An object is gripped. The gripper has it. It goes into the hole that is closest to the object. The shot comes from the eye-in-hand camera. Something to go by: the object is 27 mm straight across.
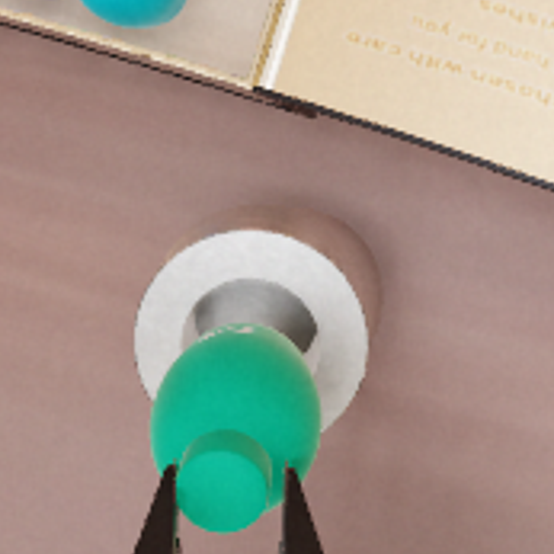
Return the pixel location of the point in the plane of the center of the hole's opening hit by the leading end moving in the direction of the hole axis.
(256, 324)

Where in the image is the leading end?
(244, 384)

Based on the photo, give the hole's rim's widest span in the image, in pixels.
140

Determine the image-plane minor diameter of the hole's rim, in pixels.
133

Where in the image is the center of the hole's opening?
(250, 346)

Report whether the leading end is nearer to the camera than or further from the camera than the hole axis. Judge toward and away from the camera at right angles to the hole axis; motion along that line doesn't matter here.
Nearer

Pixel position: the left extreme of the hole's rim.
(181, 332)

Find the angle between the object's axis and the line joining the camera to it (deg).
22

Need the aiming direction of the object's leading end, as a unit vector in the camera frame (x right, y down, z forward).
[0.23, -0.25, 0.94]

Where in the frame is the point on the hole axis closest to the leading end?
(236, 409)

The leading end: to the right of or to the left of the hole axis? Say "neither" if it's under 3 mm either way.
neither
